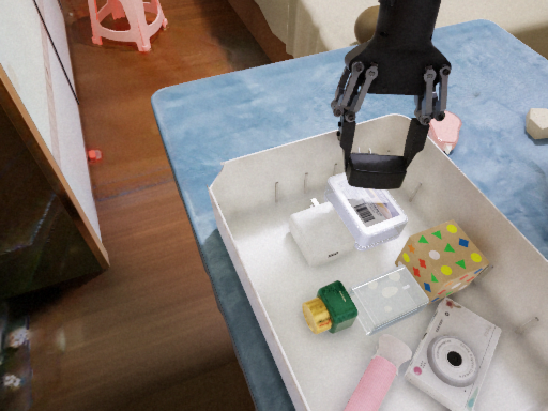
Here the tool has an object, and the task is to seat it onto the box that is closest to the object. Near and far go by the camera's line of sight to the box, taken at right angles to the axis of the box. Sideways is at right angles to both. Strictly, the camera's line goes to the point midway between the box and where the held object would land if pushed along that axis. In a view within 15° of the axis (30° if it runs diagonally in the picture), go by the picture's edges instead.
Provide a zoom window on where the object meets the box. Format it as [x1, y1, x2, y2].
[290, 120, 440, 270]
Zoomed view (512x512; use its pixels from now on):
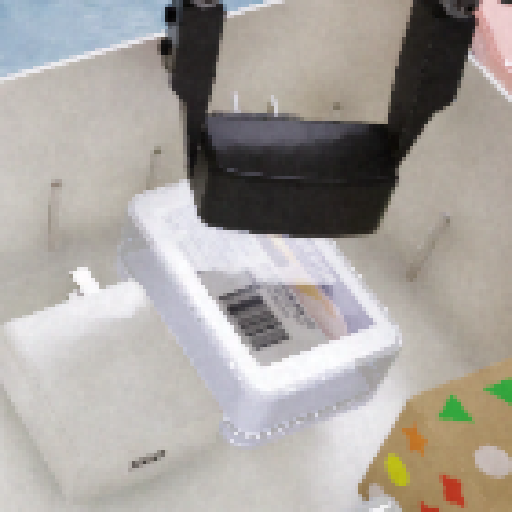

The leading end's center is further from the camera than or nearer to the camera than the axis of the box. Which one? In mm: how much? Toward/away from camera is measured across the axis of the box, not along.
Further, 0.3 mm

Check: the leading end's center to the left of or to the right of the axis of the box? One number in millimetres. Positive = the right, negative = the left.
-0.6

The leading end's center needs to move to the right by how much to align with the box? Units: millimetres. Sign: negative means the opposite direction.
0.6

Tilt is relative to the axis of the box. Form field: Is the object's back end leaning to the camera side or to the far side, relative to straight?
The back end leans 5° to the far side.

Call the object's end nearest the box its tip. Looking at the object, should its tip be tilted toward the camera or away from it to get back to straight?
away

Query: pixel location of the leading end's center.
(283, 205)

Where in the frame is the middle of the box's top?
(261, 268)

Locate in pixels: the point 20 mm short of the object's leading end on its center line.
(298, 157)

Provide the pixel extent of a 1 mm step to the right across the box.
3.1

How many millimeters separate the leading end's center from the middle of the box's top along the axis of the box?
31.5 mm

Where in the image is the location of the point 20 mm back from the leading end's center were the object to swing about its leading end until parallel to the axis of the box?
(298, 162)

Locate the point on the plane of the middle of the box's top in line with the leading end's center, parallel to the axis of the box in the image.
(260, 267)

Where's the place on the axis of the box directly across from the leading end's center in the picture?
(284, 206)
